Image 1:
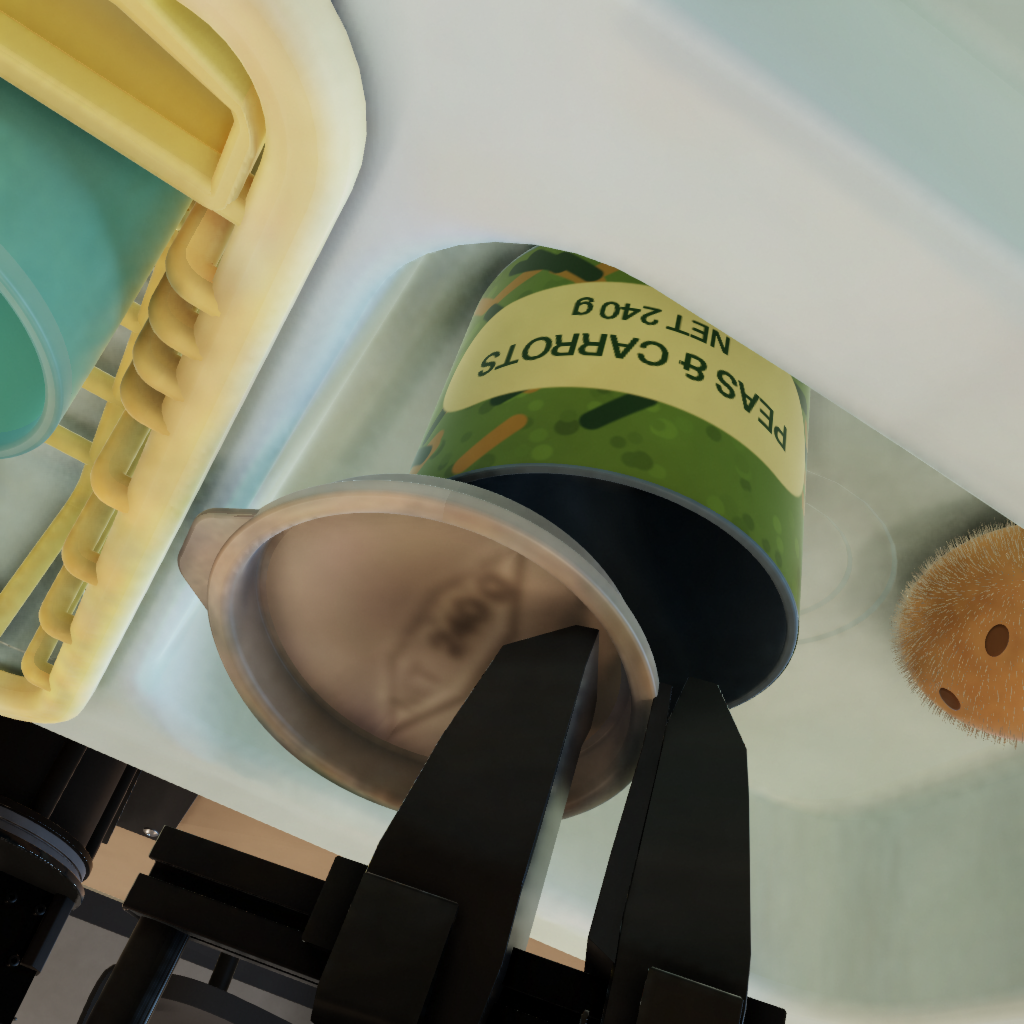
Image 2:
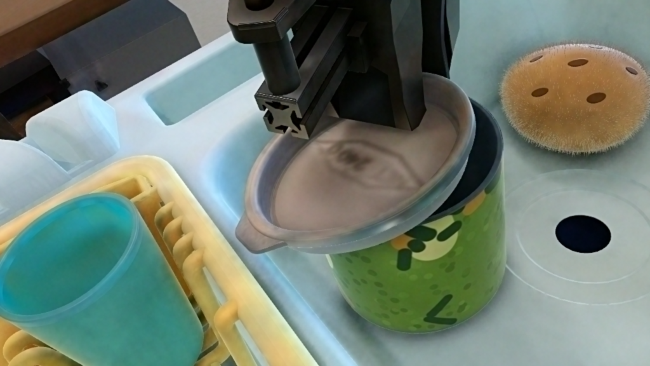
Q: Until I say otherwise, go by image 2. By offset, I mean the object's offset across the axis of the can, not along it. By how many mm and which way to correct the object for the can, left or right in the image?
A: 10.2 mm right
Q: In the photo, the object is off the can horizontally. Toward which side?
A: The left side
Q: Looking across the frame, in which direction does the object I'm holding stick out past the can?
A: To the left.
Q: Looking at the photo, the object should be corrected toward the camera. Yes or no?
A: No
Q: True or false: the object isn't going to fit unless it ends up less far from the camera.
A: False
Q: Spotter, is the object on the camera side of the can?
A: Yes
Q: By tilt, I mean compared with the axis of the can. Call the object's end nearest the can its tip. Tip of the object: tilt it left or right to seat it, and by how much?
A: Left by 10°
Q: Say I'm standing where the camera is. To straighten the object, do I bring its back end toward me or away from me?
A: Toward
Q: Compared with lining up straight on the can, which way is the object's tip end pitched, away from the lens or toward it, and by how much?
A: Toward the lens, 6°
